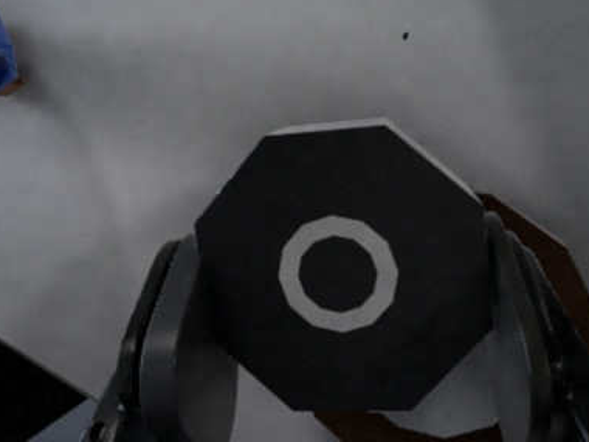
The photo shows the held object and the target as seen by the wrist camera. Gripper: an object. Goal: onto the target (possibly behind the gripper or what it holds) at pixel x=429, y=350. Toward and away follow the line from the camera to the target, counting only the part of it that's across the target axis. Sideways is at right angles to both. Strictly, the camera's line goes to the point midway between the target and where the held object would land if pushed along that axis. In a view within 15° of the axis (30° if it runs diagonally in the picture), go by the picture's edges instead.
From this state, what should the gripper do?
Swing the object's back end 9 degrees left, pivoting on its leading end. Shift the object 30.3 mm right and 20.1 mm away from the camera. Then push it straight on.
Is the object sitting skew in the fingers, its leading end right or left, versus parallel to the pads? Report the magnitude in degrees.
1 degree right
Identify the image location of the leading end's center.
x=346, y=238
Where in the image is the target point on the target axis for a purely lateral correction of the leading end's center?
x=426, y=363
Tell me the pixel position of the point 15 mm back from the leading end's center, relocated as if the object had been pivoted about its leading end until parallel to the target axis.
x=332, y=252
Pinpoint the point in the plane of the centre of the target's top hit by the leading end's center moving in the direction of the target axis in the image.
x=352, y=231
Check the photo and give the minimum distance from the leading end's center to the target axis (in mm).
36.4
